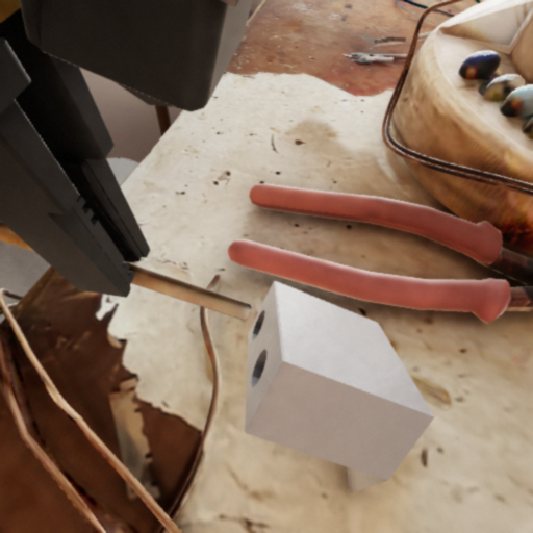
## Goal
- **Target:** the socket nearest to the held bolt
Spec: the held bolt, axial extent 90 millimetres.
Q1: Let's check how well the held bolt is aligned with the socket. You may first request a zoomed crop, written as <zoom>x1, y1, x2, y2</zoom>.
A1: <zoom>150, 230, 320, 400</zoom>
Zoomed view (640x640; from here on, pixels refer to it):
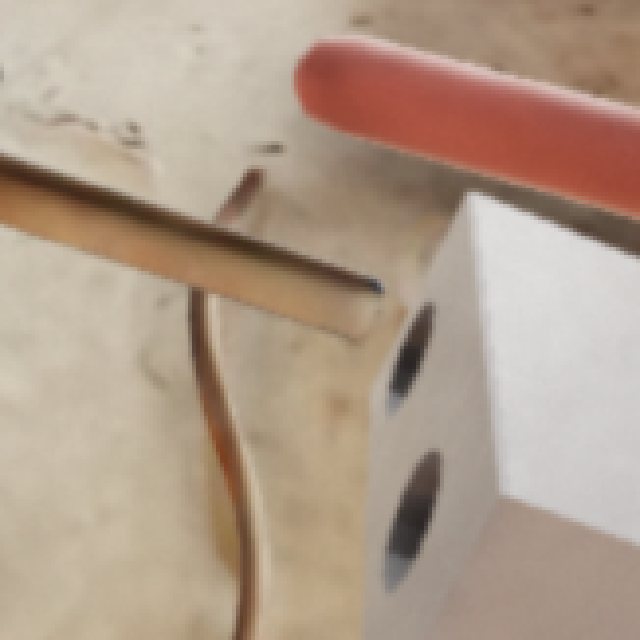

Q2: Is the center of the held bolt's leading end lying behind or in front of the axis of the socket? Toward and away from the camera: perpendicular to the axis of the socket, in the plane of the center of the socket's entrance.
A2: in front

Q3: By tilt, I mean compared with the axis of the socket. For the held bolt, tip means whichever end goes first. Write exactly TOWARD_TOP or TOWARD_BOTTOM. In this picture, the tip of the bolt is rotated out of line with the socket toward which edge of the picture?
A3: TOWARD_TOP

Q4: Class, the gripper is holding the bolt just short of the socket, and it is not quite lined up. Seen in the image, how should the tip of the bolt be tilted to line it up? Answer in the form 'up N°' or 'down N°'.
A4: down 3°

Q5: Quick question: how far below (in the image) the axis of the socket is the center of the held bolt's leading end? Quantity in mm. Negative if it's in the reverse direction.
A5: -3

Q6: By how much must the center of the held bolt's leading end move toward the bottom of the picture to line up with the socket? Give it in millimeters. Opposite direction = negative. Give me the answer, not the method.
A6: 3

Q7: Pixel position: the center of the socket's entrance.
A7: (409, 359)

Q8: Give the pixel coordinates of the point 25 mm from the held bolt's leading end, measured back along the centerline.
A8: (86, 215)

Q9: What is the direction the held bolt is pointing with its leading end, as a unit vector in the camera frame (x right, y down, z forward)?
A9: [0.94, 0.33, 0.09]

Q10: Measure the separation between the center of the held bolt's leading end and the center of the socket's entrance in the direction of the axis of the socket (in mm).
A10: 5 mm
